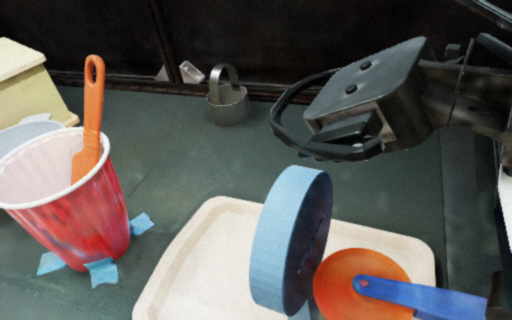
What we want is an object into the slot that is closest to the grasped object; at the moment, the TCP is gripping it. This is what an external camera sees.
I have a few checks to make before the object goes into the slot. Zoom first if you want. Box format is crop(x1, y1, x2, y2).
crop(210, 90, 440, 320)
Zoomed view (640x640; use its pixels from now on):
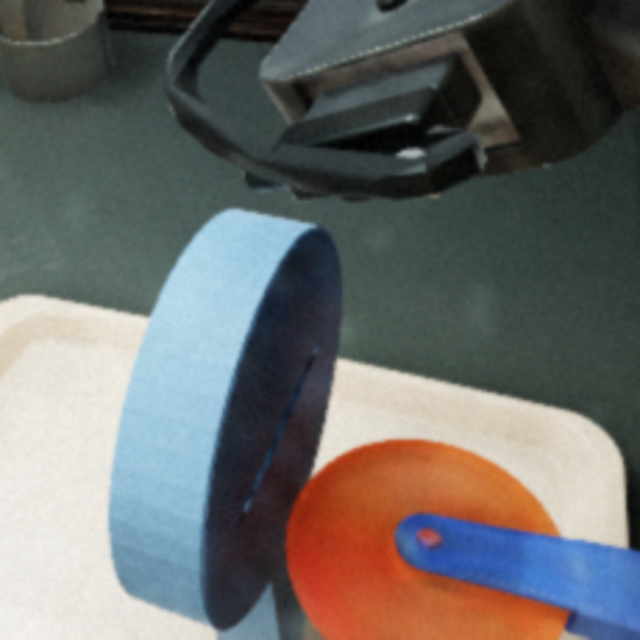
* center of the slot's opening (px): (282, 425)
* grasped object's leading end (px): (294, 506)
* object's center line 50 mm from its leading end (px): (520, 591)
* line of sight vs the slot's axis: 76°
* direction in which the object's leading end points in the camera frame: [-0.89, -0.25, 0.37]
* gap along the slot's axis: 2.1 mm
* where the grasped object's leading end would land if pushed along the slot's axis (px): (285, 503)
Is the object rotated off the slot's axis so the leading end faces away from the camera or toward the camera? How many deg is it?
toward, 3°
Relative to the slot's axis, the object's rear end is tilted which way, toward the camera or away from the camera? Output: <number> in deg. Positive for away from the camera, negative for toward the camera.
3
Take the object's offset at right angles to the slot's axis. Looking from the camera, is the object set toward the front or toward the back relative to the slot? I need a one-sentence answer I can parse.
It is set toward the back.
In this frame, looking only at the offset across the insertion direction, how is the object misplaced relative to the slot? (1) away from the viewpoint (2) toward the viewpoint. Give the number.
1
